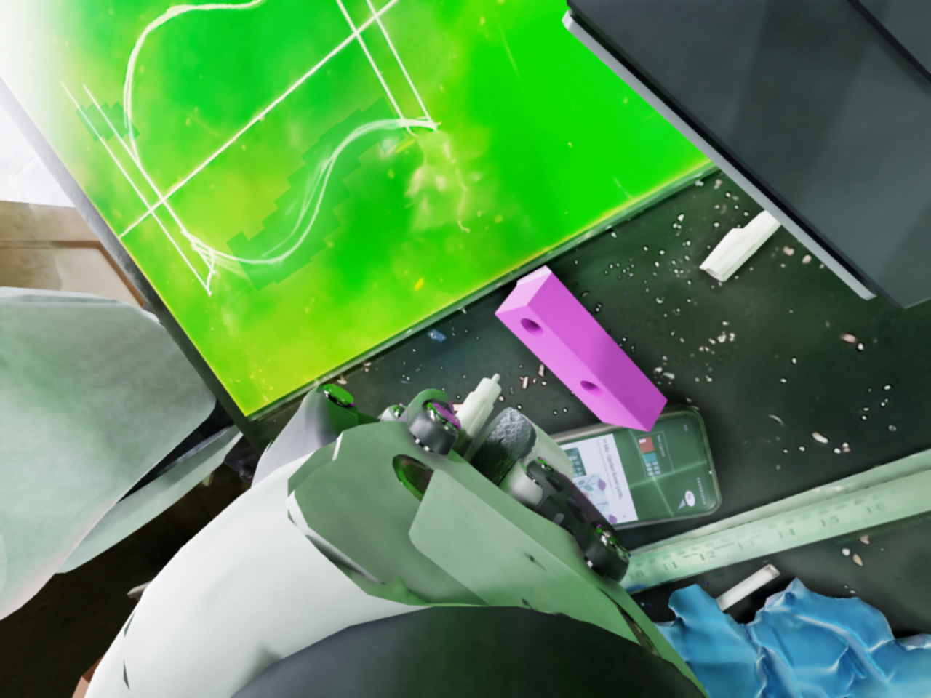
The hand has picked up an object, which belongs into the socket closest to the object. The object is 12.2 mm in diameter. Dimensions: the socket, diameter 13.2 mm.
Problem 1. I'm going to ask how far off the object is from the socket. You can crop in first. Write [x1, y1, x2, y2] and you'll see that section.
[430, 290, 610, 470]
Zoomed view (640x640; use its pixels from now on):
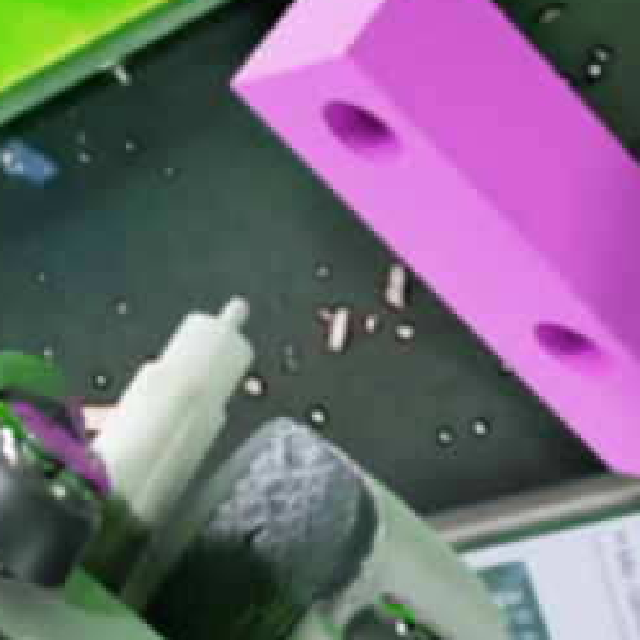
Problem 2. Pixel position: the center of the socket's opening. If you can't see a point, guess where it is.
[363, 134]
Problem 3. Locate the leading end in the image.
[243, 300]
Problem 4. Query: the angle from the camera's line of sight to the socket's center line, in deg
65°
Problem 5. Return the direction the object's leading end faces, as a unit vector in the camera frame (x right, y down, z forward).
[0.53, -0.74, 0.41]
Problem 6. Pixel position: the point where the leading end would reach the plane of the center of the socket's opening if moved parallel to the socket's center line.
[361, 141]
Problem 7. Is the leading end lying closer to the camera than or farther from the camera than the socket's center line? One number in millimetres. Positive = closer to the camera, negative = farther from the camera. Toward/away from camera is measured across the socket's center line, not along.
-2
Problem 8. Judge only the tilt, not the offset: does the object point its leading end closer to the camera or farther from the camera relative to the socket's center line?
Farther
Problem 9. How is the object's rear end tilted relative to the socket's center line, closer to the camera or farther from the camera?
Closer
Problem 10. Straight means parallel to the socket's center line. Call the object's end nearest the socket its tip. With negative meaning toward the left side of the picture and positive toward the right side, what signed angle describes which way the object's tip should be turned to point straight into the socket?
+4°
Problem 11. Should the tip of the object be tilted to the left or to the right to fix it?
The tip should be tilted to the right.
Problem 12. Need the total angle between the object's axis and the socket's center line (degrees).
9°
